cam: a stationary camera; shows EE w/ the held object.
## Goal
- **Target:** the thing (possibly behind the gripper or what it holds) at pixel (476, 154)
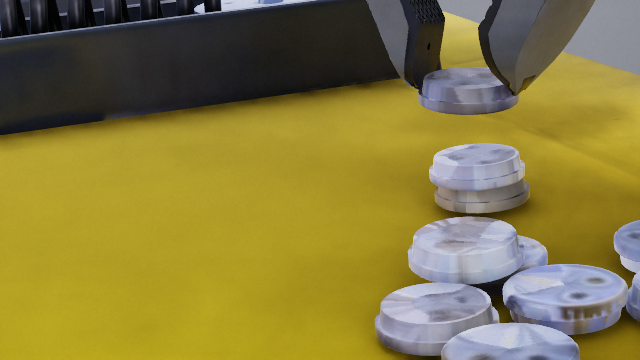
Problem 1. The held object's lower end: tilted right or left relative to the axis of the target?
Left
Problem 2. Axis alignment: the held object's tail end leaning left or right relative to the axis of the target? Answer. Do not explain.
Right
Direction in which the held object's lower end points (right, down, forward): [0.04, 0.95, 0.32]
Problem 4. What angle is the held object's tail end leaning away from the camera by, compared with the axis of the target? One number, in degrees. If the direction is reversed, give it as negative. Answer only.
-2
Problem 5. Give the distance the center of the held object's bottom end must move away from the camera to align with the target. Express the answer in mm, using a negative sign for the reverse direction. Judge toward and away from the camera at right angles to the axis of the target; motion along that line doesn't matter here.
12.2
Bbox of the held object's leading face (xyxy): [418, 89, 519, 115]
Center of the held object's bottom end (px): (468, 102)
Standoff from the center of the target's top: 17.6 mm
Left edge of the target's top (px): (432, 156)
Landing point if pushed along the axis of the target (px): (471, 167)
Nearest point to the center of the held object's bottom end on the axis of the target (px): (472, 91)
